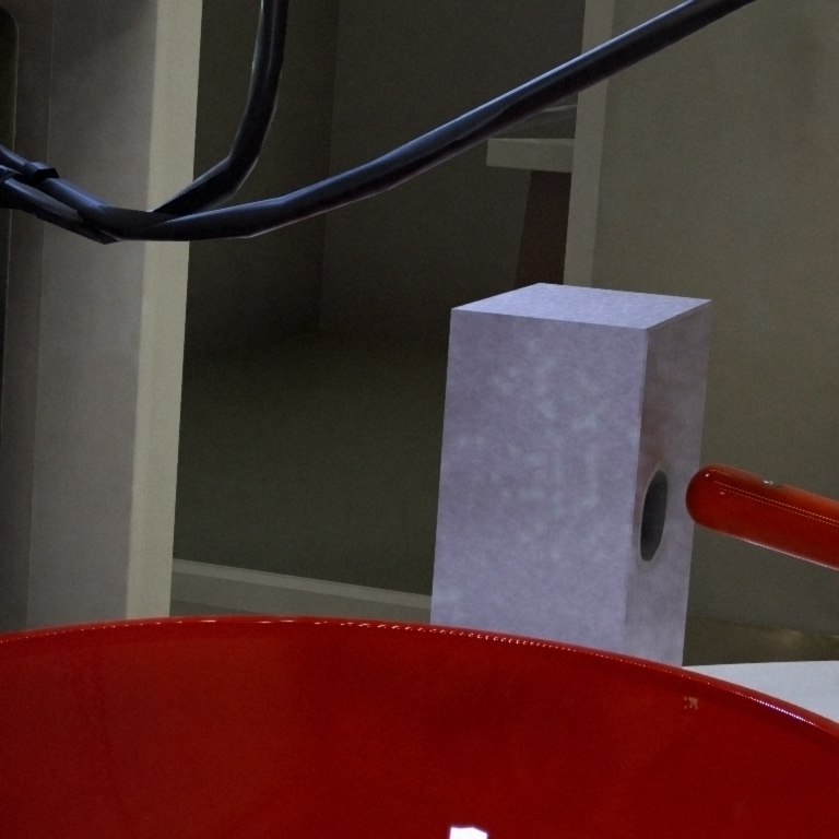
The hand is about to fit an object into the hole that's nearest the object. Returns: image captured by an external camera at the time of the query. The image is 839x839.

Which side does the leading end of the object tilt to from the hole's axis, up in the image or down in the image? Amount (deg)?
Up, 11.5 degrees
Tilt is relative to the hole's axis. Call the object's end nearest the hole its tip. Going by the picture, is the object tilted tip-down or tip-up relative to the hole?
tip-up
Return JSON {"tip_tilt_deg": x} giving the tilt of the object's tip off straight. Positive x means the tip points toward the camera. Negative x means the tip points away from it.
{"tip_tilt_deg": 3.5}
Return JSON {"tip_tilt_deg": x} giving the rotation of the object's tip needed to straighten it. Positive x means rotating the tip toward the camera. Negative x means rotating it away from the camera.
{"tip_tilt_deg": -3.5}
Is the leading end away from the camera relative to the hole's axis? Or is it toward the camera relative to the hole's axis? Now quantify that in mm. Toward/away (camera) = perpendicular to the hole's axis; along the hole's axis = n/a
Away, 5.5 mm
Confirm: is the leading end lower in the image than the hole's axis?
No
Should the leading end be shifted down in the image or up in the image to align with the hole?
Down
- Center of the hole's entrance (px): (654, 516)
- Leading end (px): (688, 486)
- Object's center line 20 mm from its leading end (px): (778, 517)
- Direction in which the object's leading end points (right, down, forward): [-0.92, -0.31, 0.25]
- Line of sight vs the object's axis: 82.7 degrees
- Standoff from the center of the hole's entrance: 5.3 mm
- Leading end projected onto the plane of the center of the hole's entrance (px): (663, 483)
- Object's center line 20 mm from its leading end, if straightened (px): (781, 498)
